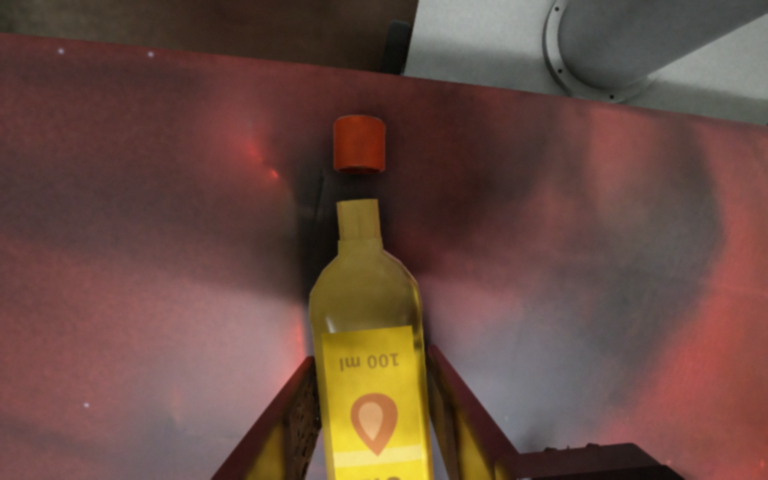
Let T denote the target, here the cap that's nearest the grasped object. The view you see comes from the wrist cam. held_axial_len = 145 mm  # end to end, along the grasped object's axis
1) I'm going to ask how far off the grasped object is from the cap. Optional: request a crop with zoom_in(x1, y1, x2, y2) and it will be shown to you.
zoom_in(260, 130, 460, 330)
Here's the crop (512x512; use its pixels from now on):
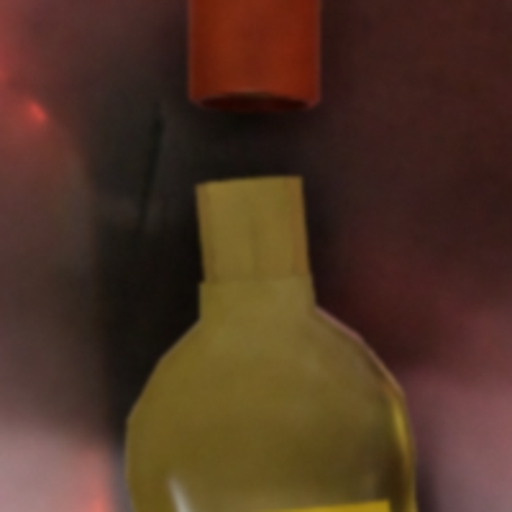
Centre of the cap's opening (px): (254, 104)
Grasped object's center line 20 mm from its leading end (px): (260, 312)
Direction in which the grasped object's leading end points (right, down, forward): [-0.08, -0.99, -0.07]
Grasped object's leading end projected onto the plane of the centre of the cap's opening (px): (248, 98)
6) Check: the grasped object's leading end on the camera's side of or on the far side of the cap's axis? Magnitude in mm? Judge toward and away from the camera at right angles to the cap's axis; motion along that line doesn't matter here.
Can't tell exactly from this view: somewhere between 14.0 mm to the camera's side and 2.0 mm to the camera's side. A closer look or another angle would help.
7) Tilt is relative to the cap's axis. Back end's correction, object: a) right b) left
b
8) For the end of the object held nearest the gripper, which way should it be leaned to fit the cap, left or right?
left
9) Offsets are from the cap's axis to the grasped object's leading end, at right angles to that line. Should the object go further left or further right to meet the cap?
right
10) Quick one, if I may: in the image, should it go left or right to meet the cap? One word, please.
right
